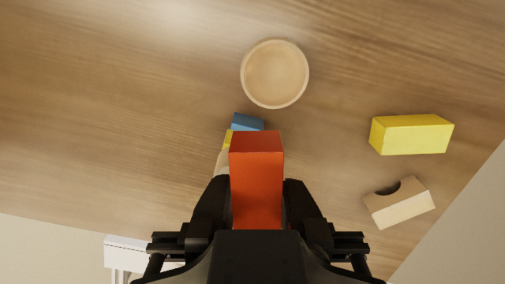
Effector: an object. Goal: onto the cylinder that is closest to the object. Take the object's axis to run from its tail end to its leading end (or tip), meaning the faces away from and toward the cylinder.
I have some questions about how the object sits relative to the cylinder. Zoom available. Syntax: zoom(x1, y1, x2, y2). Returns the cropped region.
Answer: zoom(160, 90, 320, 250)
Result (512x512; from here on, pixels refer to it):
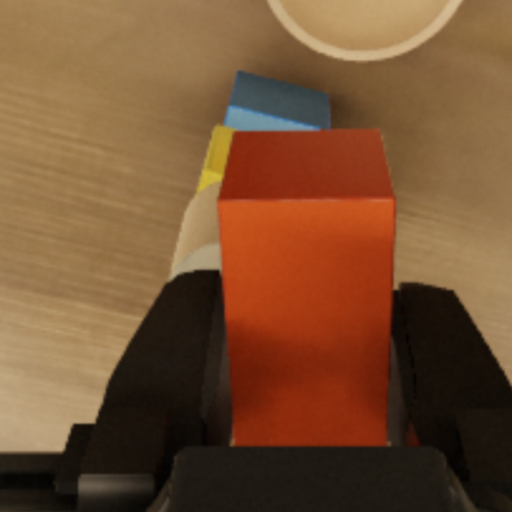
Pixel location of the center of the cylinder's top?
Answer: (232, 299)
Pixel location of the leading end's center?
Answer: (308, 262)
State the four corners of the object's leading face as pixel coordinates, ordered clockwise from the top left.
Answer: (230, 130), (382, 128), (374, 374), (244, 375)
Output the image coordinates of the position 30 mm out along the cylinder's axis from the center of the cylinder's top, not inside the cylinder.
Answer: (219, 397)
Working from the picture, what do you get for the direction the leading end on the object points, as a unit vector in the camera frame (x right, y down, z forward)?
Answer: [0.00, -0.42, 0.91]
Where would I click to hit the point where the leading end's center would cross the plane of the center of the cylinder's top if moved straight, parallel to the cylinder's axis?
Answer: (308, 257)
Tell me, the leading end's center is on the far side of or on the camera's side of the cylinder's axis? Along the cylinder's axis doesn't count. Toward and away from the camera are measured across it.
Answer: Camera's side
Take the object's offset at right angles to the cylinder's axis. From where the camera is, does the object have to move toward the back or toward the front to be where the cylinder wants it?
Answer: back
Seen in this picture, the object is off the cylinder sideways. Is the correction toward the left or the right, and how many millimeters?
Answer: Toward the left, 16 mm
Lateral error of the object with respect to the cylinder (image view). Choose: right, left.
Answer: Right
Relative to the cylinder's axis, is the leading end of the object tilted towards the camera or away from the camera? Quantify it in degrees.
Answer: Away, 1°
